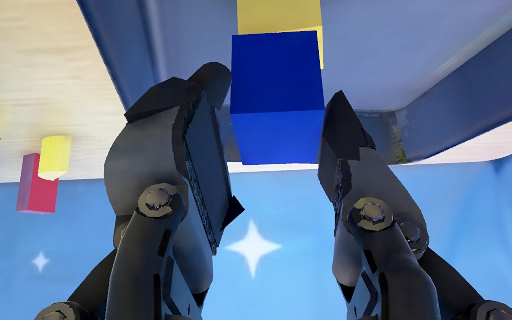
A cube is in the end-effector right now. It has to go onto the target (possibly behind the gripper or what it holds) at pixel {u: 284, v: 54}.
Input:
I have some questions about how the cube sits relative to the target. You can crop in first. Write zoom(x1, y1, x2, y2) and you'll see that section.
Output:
zoom(190, 0, 390, 200)
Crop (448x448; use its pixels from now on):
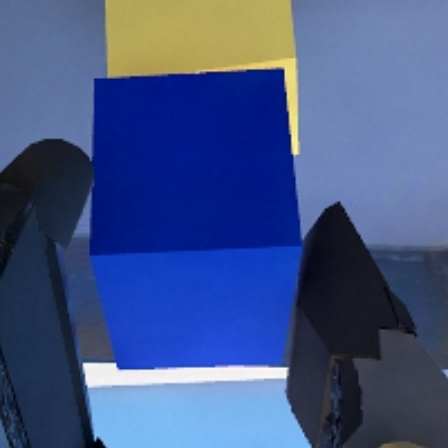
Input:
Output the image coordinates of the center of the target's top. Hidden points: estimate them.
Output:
[211, 122]
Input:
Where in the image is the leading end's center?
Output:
[191, 153]
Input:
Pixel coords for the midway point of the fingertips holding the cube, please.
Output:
[195, 251]
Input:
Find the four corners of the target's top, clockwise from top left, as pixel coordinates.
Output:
[107, 83], [297, 57], [299, 156], [143, 173]
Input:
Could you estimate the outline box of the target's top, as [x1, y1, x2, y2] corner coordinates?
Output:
[107, 57, 299, 173]
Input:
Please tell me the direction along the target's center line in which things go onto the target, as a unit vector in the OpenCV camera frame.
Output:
[-0.03, -0.96, 0.27]
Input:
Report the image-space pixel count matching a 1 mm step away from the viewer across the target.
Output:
3.3
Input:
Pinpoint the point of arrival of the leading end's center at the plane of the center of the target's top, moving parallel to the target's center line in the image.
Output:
[190, 130]
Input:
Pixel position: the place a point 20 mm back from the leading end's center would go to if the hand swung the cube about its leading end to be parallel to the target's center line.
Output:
[196, 269]
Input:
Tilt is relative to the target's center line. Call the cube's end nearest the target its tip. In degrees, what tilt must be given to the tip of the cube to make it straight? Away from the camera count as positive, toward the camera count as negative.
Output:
-10°
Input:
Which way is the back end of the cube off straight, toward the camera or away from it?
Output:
Toward the camera, by 10°.
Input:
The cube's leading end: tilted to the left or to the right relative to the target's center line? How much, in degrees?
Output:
0°
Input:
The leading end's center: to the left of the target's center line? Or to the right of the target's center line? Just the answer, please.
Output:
Left
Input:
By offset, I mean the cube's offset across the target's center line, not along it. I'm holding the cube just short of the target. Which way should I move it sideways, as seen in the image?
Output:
Right.
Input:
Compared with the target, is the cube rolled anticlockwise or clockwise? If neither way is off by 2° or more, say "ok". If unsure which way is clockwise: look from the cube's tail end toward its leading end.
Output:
Clockwise
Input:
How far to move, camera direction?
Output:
2 mm toward the camera.
